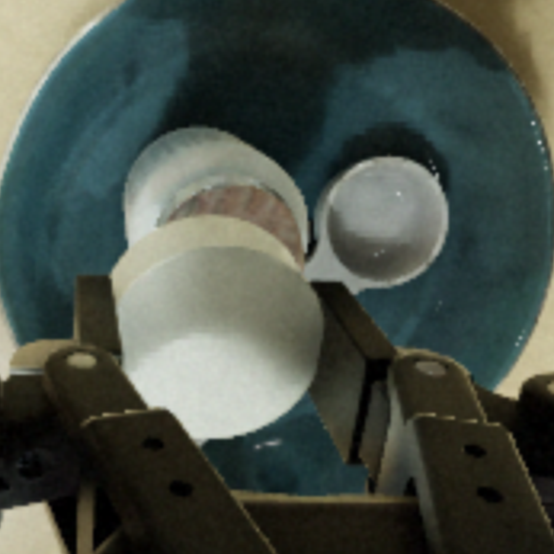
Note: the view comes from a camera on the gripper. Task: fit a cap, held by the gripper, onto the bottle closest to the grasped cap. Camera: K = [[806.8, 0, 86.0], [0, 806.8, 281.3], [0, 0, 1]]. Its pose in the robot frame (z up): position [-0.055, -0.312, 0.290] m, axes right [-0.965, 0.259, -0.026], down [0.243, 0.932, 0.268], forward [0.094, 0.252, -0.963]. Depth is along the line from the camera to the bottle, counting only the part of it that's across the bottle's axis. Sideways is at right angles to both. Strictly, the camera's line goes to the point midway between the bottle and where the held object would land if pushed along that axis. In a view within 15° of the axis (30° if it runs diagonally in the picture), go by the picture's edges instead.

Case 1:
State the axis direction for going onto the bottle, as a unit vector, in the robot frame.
[0.00, 0.00, -1.00]
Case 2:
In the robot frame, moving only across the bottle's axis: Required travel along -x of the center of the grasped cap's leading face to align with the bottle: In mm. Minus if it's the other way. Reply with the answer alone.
11.5
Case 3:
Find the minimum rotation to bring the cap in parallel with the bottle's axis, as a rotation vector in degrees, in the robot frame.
[9, 0, 0]
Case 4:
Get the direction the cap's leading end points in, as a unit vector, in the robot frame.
[0.00, -0.16, -0.99]
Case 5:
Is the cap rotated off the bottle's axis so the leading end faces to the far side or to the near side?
near side
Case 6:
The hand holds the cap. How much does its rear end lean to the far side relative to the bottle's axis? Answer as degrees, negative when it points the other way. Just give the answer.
9
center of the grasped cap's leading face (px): (203, 311)
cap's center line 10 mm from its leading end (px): (210, 332)
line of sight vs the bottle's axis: 16°
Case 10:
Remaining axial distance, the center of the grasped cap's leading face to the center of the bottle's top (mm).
Hard to tell from this far: about 12 to 34 mm. A closer look would settle it.
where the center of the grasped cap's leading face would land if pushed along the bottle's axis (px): (189, 275)
